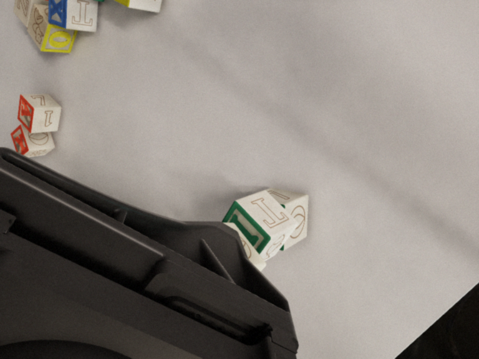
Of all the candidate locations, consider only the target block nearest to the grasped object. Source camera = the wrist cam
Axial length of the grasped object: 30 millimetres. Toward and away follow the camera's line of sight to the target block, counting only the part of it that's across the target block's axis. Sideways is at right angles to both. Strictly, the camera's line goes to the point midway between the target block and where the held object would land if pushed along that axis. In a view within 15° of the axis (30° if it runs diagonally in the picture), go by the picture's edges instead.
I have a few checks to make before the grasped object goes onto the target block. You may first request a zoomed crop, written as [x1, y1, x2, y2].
[160, 160, 330, 330]
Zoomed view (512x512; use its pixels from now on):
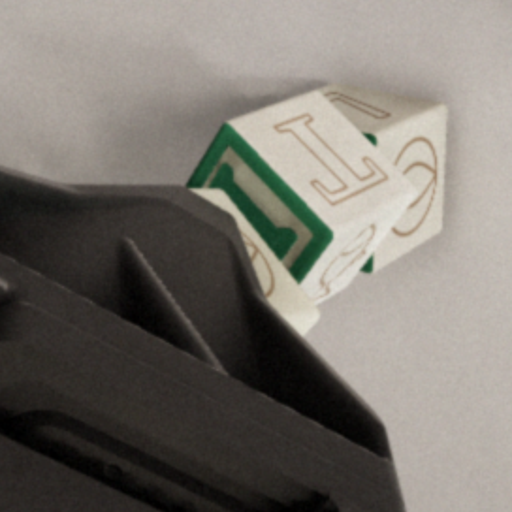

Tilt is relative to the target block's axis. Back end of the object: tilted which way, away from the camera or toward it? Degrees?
Toward the camera, 11.6°

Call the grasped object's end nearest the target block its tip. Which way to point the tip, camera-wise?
Toward the camera.

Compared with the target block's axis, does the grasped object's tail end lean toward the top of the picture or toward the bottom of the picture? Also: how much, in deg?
Up, 12.6°

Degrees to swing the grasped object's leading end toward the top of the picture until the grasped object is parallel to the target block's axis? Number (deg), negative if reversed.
12.6

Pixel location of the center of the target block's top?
[240, 231]

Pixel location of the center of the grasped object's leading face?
[221, 306]

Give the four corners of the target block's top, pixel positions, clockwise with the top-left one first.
[223, 118], [336, 235], [258, 342], [156, 228]

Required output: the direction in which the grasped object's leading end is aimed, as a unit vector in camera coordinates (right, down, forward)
[0.56, 0.10, 0.82]

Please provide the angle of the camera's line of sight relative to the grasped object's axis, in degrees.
35.1°

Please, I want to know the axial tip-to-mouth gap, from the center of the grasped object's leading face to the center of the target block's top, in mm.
13 mm

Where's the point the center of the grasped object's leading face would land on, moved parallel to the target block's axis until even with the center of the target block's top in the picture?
[265, 282]
